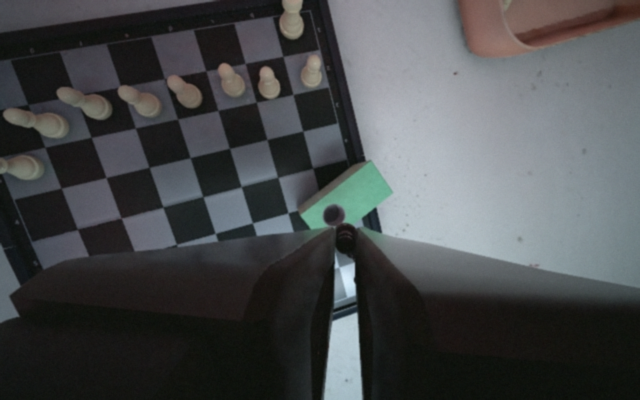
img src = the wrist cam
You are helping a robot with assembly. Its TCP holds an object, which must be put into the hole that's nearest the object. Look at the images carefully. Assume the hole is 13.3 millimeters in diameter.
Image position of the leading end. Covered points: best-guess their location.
(345, 235)
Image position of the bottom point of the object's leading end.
(345, 247)
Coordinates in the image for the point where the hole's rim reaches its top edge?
(334, 204)
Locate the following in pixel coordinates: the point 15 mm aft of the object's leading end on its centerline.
(345, 242)
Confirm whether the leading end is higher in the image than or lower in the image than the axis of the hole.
lower
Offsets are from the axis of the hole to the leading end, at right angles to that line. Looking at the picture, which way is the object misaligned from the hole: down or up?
Down
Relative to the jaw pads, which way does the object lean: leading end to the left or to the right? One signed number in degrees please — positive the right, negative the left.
-1
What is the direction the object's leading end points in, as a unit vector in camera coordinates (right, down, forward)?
[0.12, -0.04, 0.99]
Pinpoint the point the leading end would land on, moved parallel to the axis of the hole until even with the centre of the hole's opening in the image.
(333, 224)
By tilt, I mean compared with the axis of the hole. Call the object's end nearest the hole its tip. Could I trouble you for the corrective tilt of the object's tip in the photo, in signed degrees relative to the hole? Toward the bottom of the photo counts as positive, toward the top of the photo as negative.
-2°
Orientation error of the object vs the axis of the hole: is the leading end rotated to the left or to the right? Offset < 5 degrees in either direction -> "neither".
right
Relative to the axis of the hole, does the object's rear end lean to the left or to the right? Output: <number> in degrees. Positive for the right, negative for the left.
-15
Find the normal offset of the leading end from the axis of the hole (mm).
5
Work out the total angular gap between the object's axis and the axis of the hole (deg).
15
